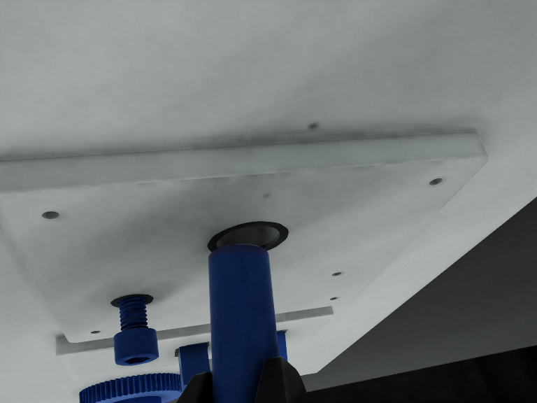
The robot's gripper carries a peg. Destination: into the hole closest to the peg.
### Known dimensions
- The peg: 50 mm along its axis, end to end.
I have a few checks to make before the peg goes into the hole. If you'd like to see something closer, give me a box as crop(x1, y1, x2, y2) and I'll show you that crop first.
crop(100, 153, 350, 403)
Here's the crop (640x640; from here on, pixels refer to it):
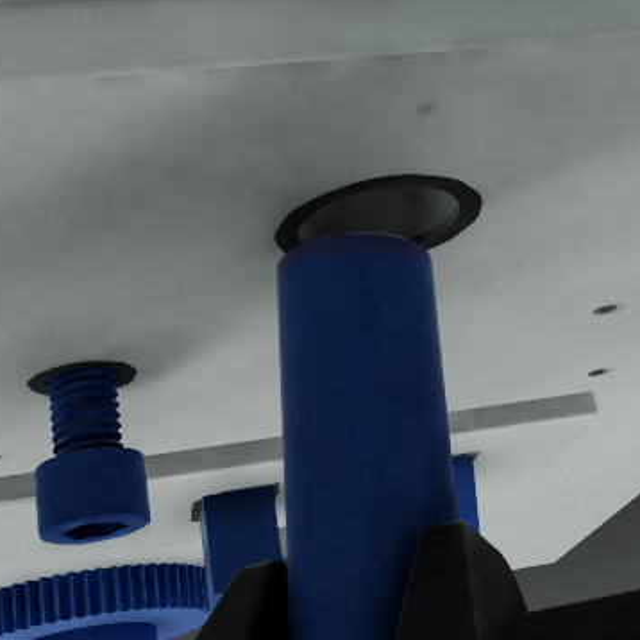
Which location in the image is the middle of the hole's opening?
(379, 223)
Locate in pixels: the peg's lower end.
(354, 263)
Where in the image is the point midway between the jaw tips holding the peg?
(383, 551)
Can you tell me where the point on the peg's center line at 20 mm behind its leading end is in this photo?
(365, 455)
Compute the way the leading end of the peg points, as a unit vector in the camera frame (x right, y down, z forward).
[-0.08, -0.86, 0.51]
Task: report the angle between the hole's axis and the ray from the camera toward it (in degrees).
67
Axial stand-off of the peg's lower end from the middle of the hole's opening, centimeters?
0.4 cm
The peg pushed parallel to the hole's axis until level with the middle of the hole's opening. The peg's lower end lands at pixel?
(347, 227)
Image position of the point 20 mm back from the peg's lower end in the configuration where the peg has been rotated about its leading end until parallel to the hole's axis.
(389, 455)
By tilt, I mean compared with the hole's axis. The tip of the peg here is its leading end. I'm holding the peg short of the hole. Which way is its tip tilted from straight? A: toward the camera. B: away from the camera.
B
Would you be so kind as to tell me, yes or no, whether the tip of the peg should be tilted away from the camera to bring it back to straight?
No
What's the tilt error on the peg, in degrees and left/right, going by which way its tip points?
6° right
